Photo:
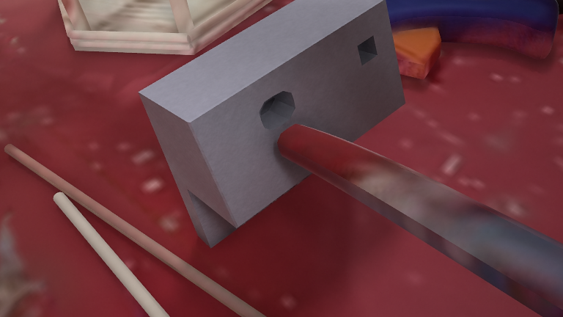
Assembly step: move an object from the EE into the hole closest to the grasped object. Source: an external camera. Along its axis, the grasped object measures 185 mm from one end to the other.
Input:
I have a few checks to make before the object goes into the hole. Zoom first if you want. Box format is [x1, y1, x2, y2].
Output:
[190, 40, 360, 210]
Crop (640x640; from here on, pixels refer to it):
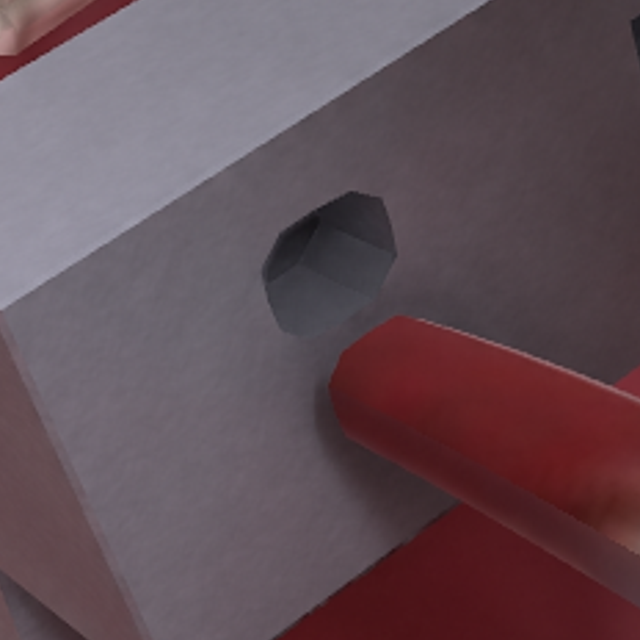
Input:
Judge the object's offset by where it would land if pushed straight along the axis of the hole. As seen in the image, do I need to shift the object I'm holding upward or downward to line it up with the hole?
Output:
upward
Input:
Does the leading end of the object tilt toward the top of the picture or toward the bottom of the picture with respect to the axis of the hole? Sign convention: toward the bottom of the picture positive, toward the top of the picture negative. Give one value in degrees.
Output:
0
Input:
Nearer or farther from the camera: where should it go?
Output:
nearer
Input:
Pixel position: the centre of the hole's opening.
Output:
(331, 265)
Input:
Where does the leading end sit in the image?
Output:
(383, 376)
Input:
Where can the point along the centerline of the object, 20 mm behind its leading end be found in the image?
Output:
(566, 469)
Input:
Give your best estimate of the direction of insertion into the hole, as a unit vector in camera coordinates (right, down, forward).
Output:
[-0.58, -0.33, 0.74]
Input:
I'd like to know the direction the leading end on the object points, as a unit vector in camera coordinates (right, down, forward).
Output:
[-0.58, -0.33, 0.75]
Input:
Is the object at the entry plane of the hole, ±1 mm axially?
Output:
No
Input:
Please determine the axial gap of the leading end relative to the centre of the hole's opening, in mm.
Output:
5.7 mm
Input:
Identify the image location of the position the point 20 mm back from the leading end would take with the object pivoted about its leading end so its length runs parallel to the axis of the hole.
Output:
(567, 470)
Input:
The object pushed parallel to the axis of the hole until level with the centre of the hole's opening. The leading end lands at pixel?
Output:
(337, 352)
